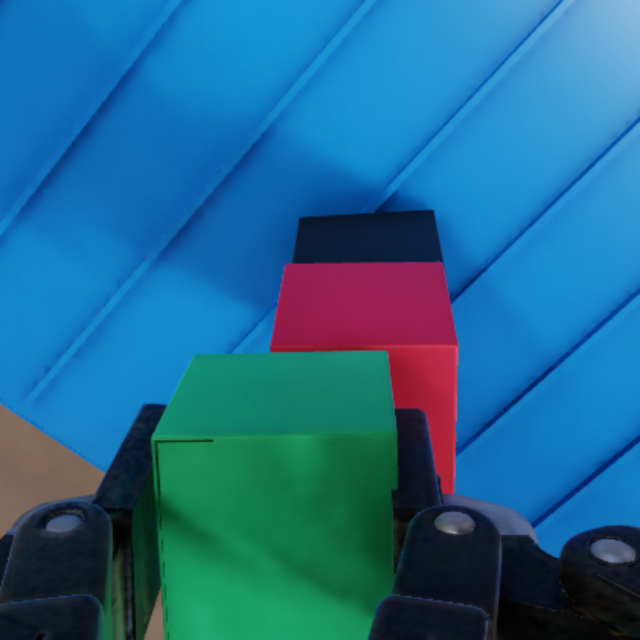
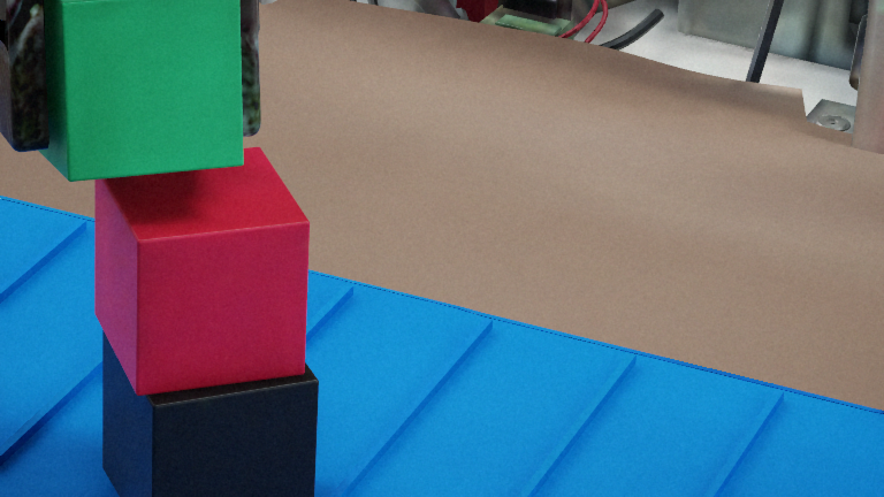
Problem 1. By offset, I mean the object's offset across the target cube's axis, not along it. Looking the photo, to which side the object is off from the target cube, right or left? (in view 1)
Left

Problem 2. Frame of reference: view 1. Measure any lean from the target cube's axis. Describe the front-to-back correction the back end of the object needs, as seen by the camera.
Leaning away from the camera

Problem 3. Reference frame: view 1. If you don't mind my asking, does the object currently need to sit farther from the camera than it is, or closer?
farther
